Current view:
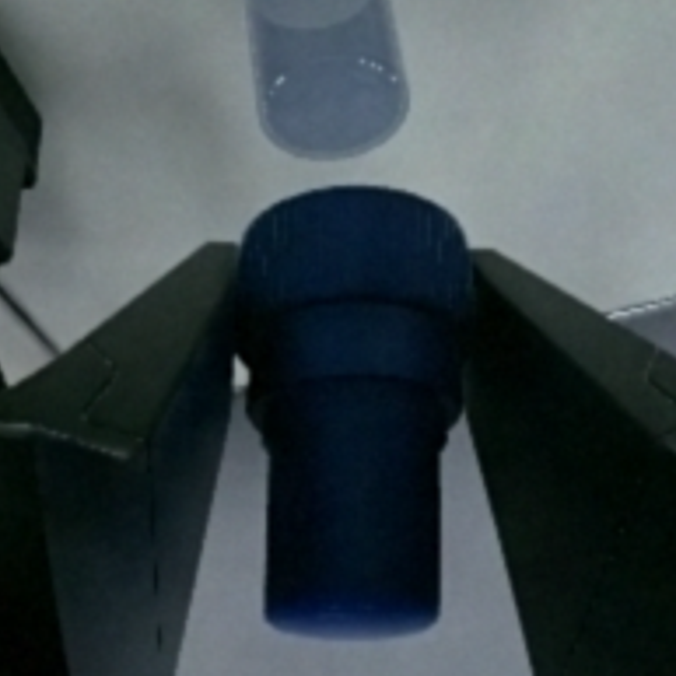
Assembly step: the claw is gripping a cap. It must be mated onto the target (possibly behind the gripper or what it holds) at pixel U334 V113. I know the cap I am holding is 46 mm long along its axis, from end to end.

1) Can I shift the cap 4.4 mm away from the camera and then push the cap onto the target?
Not yet. That move goes the wrong way. Swing the cap's rear end 6° right, pivoting on its leading end. Move the cap 4.4 mm towards the camera. Then guide it straight on.
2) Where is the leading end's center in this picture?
(353, 253)
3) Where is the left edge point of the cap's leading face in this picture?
(241, 259)
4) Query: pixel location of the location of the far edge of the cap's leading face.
(362, 310)
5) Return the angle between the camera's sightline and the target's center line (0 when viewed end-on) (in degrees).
48°
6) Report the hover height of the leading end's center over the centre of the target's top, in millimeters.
19.3 mm
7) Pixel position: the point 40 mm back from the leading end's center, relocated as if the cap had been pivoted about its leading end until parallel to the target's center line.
(396, 577)
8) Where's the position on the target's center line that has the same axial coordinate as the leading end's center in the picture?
(353, 232)
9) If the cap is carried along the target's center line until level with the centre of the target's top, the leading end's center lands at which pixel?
(335, 135)
